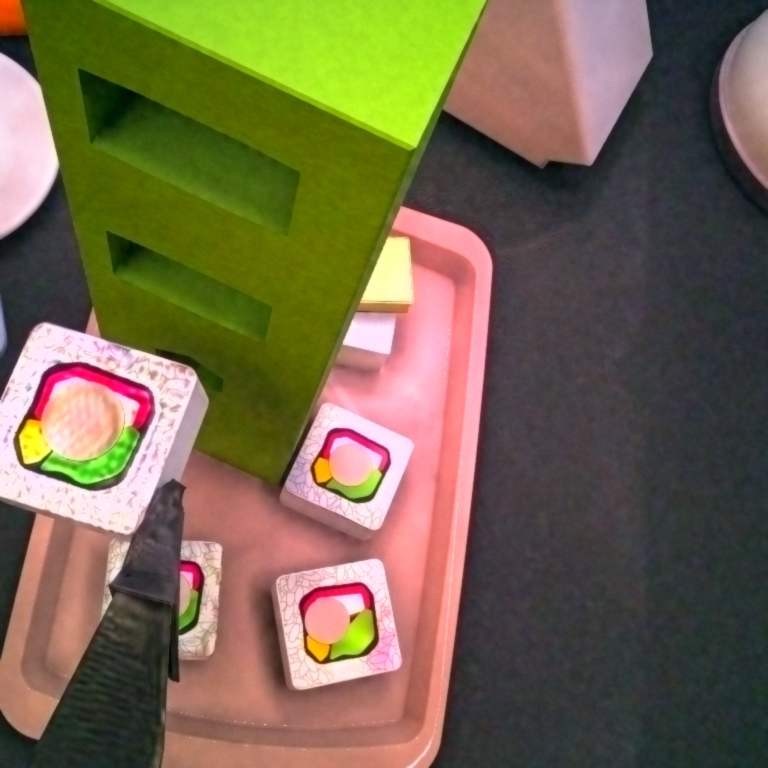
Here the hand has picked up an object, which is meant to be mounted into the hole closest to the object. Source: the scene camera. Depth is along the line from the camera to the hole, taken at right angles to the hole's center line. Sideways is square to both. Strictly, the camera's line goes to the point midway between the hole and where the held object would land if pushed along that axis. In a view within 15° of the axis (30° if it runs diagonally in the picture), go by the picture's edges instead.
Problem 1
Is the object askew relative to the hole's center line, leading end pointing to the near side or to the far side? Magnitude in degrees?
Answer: Near side, 4°

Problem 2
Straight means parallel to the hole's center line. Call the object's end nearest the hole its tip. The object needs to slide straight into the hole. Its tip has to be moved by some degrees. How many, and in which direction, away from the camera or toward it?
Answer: 4 degrees, away from the camera.

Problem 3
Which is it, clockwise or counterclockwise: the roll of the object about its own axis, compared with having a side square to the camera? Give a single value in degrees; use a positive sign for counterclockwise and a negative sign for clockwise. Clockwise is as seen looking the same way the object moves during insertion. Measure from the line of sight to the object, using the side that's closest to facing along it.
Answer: 18

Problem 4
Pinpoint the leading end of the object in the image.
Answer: (128, 357)

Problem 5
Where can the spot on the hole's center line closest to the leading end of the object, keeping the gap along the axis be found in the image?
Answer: (147, 366)

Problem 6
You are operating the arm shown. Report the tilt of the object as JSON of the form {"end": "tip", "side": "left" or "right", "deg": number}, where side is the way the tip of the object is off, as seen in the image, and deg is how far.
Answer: {"end": "tip", "side": "left", "deg": 7}

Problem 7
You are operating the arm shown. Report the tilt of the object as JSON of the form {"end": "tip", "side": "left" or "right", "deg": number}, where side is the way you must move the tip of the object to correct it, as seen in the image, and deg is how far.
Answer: {"end": "tip", "side": "right", "deg": 7}

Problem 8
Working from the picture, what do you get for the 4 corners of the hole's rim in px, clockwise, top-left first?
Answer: (105, 228), (272, 305), (264, 345), (113, 275)

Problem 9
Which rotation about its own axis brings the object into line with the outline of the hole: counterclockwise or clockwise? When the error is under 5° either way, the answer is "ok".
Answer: Clockwise

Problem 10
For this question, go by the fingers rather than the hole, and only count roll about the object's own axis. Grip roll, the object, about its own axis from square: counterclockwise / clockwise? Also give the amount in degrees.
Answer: Counterclockwise, 1°

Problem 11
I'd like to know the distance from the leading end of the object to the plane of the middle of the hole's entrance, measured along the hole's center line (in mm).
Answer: 20.7 mm

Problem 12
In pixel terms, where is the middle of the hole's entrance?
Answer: (189, 290)

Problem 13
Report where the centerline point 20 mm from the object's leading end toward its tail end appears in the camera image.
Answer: (93, 441)

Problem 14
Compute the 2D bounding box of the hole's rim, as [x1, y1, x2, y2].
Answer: [105, 228, 272, 345]

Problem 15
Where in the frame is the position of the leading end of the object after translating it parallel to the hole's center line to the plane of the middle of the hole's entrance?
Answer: (170, 282)

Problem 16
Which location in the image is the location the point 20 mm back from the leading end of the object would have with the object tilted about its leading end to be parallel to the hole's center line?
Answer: (83, 436)
